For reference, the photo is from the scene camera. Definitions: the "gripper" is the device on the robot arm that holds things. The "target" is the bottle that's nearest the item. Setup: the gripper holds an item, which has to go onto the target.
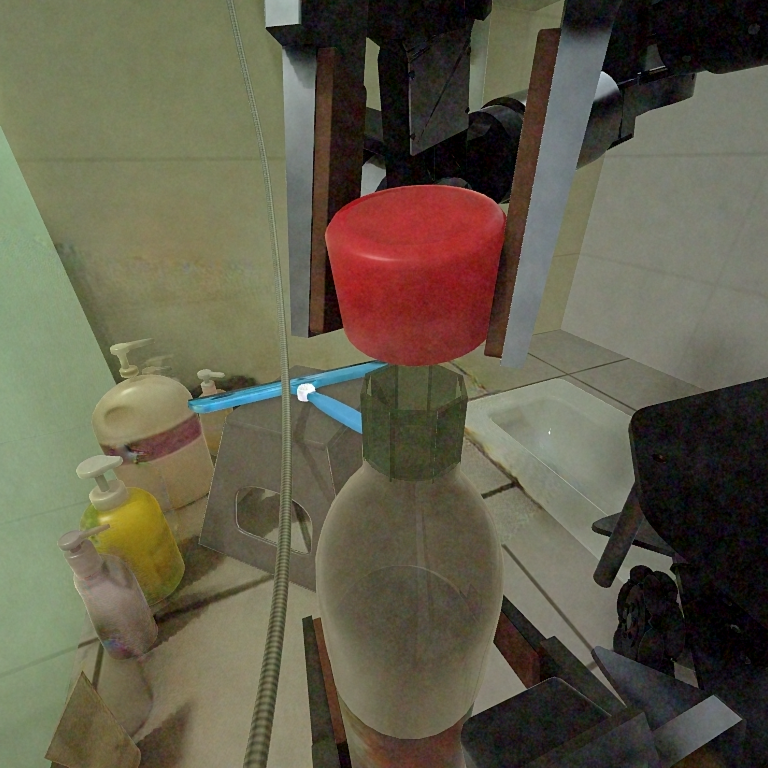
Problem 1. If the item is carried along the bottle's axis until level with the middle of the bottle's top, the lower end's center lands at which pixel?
[414, 385]

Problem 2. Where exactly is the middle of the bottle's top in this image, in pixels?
[413, 383]

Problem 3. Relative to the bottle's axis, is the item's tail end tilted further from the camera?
no

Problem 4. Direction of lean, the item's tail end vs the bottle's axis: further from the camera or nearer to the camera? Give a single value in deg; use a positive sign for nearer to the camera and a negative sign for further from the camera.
+17.3

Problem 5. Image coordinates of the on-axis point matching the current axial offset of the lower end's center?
[416, 320]

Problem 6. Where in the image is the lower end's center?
[417, 321]

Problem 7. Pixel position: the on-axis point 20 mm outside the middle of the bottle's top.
[417, 301]

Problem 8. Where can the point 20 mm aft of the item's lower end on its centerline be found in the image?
[414, 229]

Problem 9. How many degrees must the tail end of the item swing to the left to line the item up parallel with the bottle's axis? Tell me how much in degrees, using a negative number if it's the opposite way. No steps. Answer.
-3.3

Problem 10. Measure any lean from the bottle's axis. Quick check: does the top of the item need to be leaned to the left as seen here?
No.

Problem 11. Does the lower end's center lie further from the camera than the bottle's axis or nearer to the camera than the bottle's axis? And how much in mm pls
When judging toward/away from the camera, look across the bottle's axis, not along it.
nearer, 0.7 mm

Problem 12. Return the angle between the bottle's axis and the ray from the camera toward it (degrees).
60.6 deg

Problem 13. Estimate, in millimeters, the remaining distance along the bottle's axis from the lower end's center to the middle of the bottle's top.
15.7 mm
